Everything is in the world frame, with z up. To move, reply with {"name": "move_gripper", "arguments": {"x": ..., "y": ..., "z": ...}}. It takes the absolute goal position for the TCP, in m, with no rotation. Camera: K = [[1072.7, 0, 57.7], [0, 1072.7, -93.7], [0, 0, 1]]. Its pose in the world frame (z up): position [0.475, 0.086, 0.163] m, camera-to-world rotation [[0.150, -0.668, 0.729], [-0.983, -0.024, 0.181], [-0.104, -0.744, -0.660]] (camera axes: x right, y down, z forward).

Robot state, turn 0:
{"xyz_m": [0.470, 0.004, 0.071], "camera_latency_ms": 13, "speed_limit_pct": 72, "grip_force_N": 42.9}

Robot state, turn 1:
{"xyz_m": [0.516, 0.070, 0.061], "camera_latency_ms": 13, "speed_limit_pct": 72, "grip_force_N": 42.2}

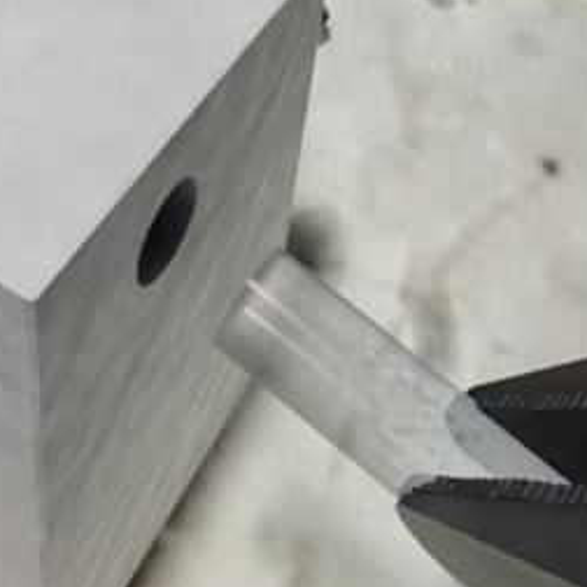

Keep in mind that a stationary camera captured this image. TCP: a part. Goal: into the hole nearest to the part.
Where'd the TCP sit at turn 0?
[0.470, 0.004, 0.071]

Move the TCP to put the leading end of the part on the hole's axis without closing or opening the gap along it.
{"name": "move_gripper", "arguments": {"x": 0.517, "y": 0.069, "z": 0.061}}
